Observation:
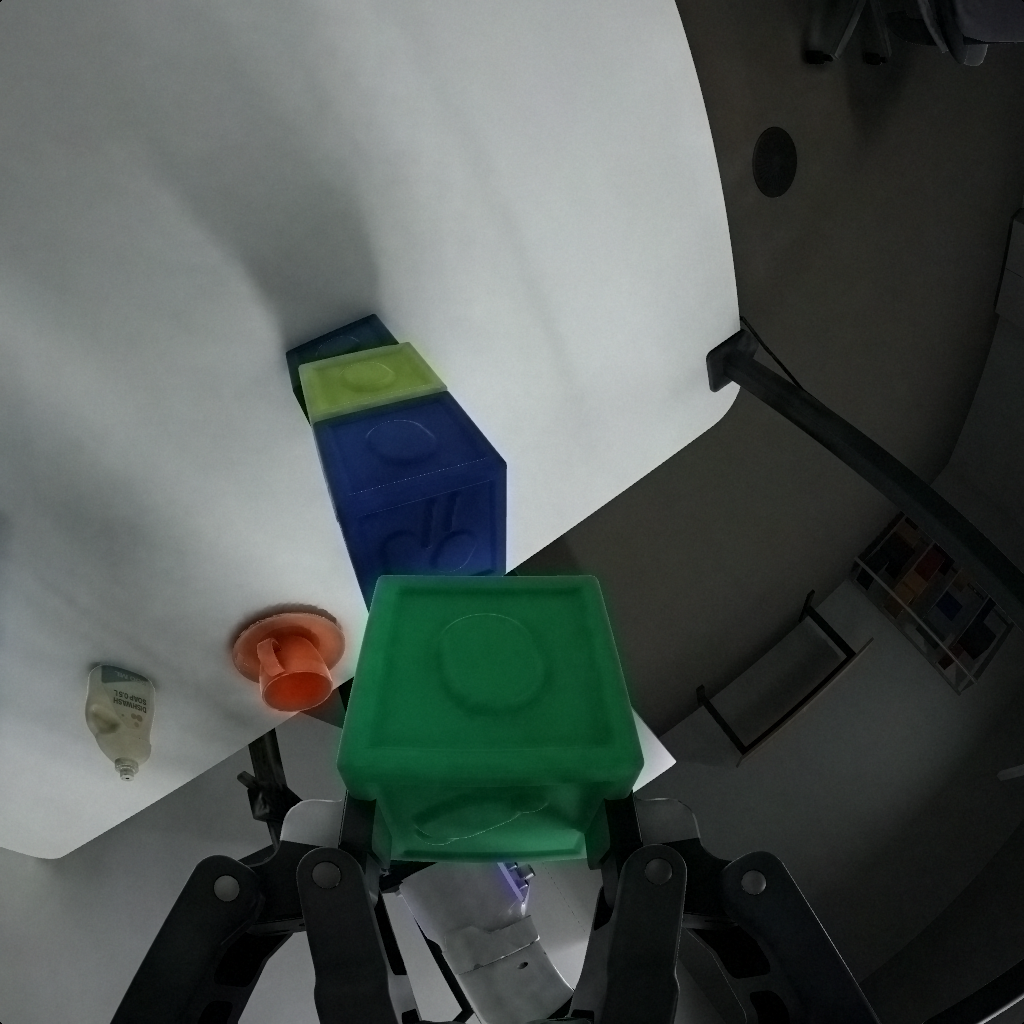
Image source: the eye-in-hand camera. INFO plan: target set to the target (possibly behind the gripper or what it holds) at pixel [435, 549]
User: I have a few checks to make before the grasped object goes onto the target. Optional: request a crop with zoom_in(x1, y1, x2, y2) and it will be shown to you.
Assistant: zoom_in(220, 340, 790, 910)
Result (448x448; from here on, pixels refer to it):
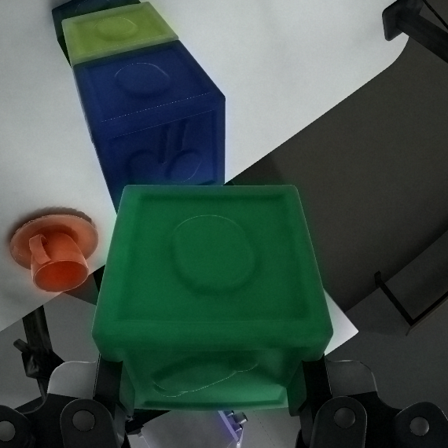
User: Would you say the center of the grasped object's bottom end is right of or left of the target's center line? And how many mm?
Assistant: 0.2 mm left
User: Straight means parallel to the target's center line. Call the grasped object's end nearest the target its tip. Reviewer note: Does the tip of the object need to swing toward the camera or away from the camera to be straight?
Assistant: The tip needs to swing 16° toward the camera.
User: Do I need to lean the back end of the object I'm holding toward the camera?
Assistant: No.
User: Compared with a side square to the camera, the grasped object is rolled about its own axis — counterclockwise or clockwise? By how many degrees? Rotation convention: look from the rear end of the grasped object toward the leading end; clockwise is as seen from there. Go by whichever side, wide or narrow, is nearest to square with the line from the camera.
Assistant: 0°
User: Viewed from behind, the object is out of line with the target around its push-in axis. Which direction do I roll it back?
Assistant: Counterclockwise
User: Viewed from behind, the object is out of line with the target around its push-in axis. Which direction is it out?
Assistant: Clockwise
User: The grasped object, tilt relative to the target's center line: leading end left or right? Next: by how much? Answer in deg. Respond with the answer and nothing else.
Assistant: 21° right
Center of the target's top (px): (169, 164)
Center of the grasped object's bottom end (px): (210, 241)
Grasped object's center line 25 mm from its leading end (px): (210, 300)
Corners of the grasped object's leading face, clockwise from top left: (123, 181), (296, 182), (277, 283), (142, 283)
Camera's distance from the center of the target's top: 16.4 cm
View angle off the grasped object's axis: 48°
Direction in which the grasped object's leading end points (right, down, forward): [-0.04, -0.54, 0.84]
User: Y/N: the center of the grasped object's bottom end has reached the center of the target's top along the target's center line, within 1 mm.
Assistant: No
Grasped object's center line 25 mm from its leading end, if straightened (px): (243, 299)
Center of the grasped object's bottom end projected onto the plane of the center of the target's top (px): (168, 164)
